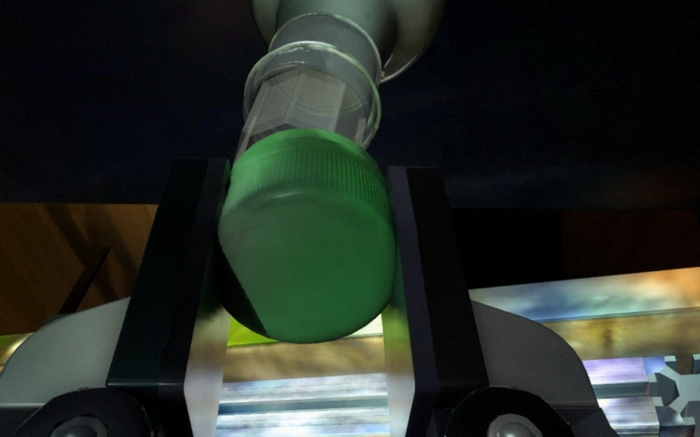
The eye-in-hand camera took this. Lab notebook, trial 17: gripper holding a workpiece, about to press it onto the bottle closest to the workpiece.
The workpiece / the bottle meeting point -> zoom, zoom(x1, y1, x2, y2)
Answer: zoom(130, 20, 480, 370)
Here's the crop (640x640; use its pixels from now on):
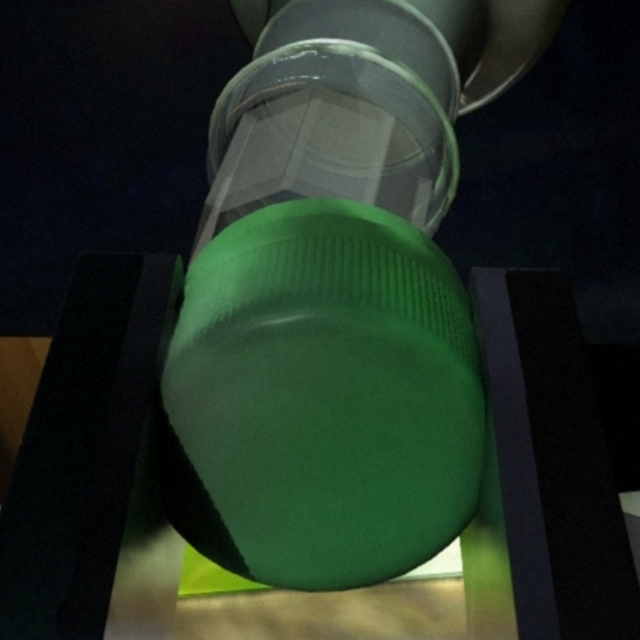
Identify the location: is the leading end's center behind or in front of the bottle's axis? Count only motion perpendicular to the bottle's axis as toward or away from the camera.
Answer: in front
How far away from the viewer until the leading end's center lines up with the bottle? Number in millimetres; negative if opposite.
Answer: 1.2
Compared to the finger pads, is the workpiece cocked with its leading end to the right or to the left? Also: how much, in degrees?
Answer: 0 deg
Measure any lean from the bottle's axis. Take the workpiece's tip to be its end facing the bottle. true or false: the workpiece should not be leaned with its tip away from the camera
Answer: true
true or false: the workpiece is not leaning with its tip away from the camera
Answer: false
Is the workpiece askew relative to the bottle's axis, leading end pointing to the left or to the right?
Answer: left
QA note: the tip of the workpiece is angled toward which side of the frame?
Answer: Left
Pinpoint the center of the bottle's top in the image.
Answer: (299, 272)
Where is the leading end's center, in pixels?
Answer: (324, 334)
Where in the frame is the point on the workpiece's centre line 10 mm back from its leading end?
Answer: (322, 399)
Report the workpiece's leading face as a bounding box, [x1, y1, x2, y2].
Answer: [173, 197, 471, 453]
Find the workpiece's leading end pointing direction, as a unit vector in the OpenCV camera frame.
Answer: [-0.05, -0.52, 0.85]
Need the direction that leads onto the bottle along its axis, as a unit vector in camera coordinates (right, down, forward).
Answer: [0.12, -0.68, 0.72]
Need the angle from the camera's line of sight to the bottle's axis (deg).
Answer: 41 deg
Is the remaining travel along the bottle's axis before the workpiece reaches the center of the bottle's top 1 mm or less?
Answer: no
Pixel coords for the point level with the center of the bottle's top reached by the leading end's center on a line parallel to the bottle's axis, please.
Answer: (339, 273)
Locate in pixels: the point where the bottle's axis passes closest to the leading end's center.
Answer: (281, 332)
